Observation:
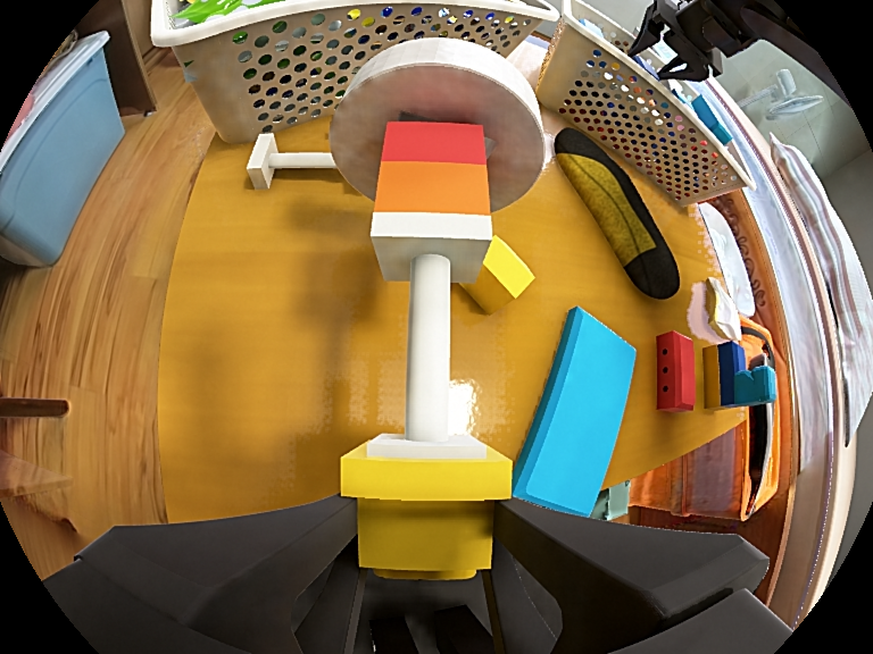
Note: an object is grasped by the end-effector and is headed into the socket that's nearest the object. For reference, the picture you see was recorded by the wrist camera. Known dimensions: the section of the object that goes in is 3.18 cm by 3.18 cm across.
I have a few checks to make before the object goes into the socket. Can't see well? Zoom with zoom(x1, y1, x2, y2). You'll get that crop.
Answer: zoom(70, 0, 610, 540)
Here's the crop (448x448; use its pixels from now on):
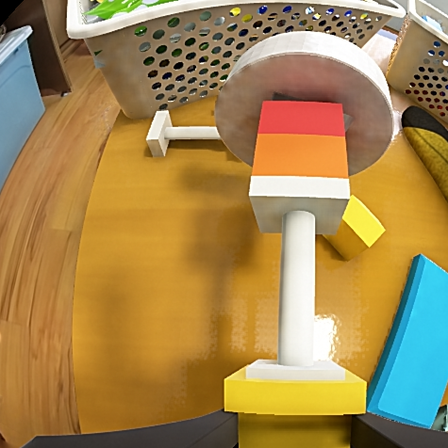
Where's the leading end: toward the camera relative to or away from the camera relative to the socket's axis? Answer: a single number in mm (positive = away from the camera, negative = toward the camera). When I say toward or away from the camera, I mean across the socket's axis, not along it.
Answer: -6.5
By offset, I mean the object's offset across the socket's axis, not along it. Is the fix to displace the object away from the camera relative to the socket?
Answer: Yes
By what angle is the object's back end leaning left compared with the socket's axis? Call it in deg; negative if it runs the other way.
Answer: -5
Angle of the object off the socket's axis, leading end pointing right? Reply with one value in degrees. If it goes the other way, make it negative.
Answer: -5
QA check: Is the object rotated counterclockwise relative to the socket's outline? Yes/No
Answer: Yes
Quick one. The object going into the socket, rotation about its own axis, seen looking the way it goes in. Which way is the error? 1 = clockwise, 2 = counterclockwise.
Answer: 2
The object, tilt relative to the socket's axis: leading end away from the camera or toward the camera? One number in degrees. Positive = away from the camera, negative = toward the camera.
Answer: -3
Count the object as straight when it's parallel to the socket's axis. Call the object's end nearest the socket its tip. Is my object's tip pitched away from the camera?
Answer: No.
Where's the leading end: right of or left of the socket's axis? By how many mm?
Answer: Left, 0.7 mm
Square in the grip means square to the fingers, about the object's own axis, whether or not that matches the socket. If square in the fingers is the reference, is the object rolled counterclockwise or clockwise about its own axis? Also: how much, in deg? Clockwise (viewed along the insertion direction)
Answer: 0°
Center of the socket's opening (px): (302, 131)
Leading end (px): (301, 127)
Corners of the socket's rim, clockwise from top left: (273, 91), (355, 117), (324, 163), (257, 145)
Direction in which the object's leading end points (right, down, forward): [0.02, -0.97, 0.24]
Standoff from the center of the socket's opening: 4.3 mm
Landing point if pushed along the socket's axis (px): (302, 121)
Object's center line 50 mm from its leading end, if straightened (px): (286, 223)
